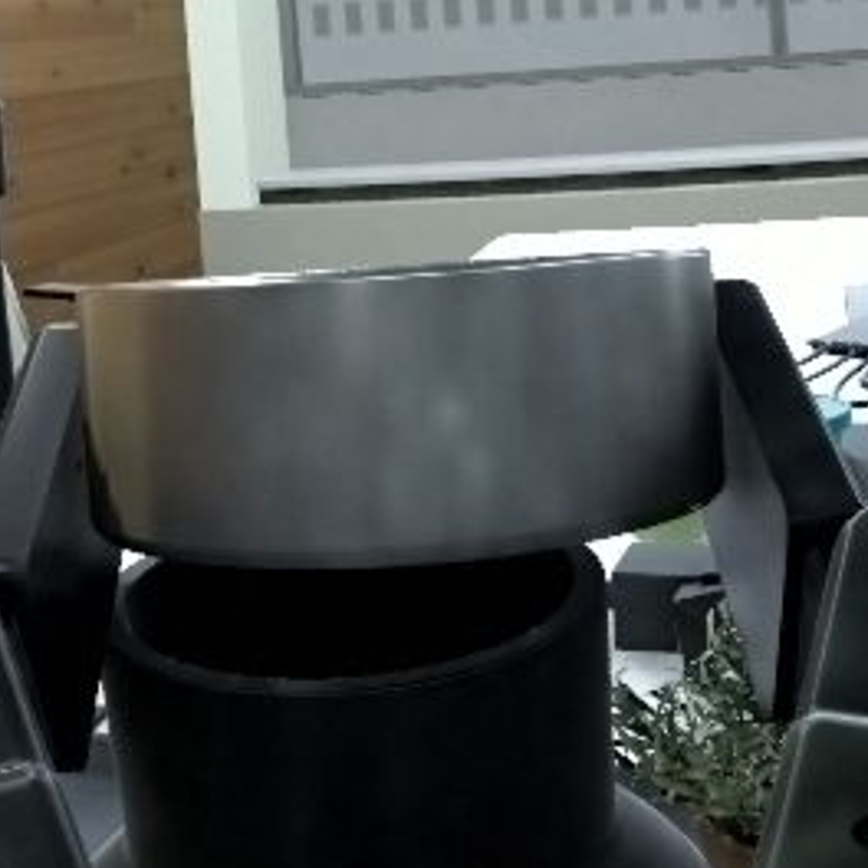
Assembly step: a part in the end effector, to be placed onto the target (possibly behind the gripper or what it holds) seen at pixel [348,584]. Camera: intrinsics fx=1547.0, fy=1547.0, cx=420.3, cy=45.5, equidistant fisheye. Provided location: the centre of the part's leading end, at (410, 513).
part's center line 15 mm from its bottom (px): (398, 347)
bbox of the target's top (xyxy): [93, 504, 608, 693]
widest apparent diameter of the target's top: 515 px
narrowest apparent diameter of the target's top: 185 px
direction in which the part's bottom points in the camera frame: [0.07, 0.99, -0.15]
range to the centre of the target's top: 14.8 cm
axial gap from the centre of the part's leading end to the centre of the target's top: 8.7 mm
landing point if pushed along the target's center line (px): (417, 602)
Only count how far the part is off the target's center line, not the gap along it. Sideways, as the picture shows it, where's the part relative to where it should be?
Too far right
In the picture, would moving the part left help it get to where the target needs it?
Yes
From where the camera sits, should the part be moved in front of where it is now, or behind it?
behind
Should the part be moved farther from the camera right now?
Yes
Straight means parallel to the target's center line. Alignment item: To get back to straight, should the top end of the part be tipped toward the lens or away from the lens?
The top end should be tipped 10.0° toward the lens.
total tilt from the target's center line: 10.1°
